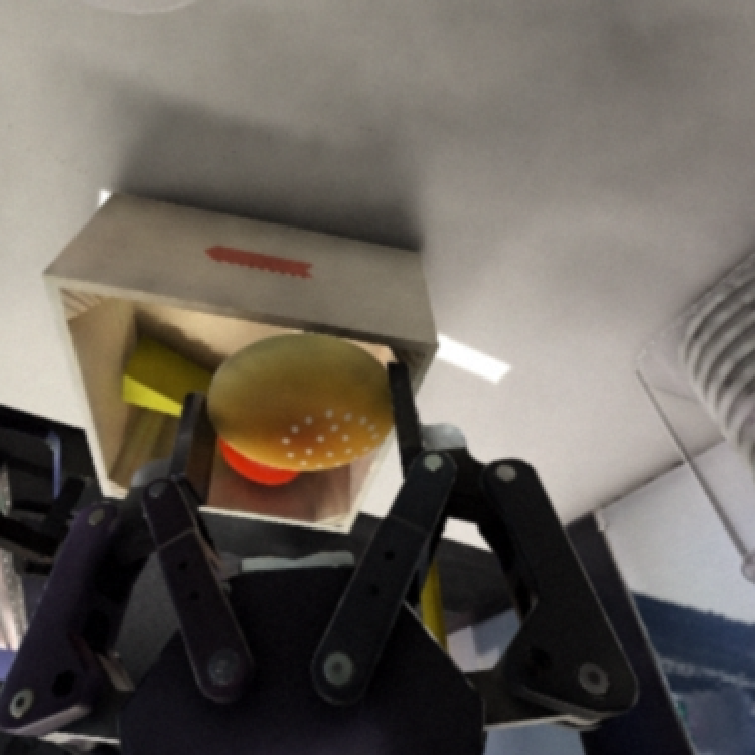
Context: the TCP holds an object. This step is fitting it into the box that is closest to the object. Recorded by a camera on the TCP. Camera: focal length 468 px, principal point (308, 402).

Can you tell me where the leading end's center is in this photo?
(302, 399)
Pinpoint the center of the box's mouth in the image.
(236, 436)
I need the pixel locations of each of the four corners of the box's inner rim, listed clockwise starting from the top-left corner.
(58, 286), (425, 353), (344, 528), (109, 492)
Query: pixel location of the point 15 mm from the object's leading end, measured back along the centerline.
(302, 431)
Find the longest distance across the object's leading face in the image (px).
181 px
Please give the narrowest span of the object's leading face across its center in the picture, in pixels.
120 px
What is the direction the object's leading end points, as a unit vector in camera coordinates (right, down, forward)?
[-0.01, -0.76, 0.65]
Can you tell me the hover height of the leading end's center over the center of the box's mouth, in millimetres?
3 mm
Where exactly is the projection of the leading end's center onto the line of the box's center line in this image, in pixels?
(234, 443)
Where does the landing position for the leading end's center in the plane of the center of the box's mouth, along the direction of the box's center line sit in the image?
(303, 393)
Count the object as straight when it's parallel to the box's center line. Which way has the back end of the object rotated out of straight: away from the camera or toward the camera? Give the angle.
Away from the camera, 2°
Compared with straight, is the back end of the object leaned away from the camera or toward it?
Away from the camera
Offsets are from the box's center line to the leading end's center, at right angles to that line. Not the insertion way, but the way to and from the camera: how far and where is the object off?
33 mm too close to the camera
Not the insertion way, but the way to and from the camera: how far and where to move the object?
33 mm farther from the camera
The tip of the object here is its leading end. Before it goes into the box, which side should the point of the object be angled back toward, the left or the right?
It should be angled back toward the right.
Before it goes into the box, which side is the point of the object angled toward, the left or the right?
It's angled toward the left.
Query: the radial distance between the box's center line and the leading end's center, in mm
41 mm
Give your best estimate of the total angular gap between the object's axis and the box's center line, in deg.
5°
